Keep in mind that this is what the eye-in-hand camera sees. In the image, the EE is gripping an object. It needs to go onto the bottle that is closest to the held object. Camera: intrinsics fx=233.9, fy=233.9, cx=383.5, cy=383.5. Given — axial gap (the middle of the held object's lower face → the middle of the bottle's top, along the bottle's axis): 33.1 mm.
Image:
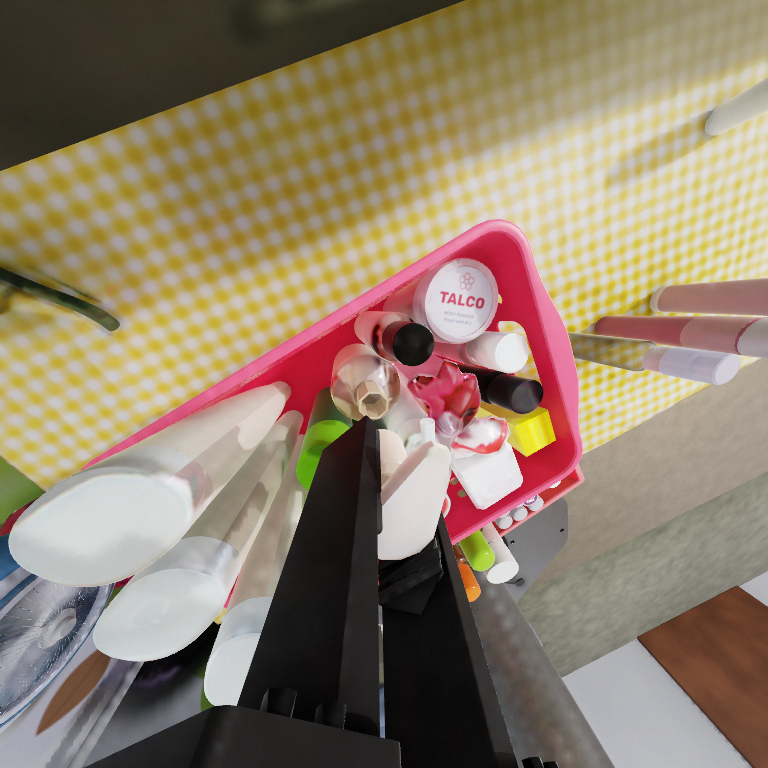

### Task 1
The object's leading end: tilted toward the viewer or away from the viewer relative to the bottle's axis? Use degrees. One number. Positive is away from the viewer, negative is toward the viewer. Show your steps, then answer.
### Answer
If it were straight, the object would be seen about 35° from end-on
It's seen about 38° from end-on
Its rear end leans 38 - 35 = 3° away from the viewer, so its leading end points toward the viewer
=> -3
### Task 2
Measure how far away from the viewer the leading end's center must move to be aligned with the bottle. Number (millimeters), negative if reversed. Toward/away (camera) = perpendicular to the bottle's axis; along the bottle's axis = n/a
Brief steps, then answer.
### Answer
Leading end at [380, 448], bottle at [374, 405]
Gap along the axis ≈ 33.1 mm
Pushed straight on, it lands at [371, 419]
Its miss has a component of 12.9 px away from the viewer
Scale that way ≈ 1.41 px/mm
Offset = 12.9 / 1.41 = 9.1 mm
=> -9.1
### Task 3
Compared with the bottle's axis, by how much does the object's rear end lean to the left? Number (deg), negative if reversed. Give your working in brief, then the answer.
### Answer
Leading end at [380, 448]
30 mm back along its center line: [388, 497]
If it were straight, that would be at [393, 492]
The difference has a component of 5.9 px to the left
At about 2.56 px/mm, that's 5.9 / 2.56 = 2.3 mm
Its rear end leans asin(2.3 / 30) = 4° that way, so its leading end points to the right
=> +4
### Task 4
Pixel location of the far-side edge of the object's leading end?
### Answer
[386, 466]
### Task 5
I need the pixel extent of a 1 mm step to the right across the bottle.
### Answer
1.6
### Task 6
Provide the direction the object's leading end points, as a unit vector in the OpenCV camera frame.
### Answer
[-0.12, -0.38, 0.92]
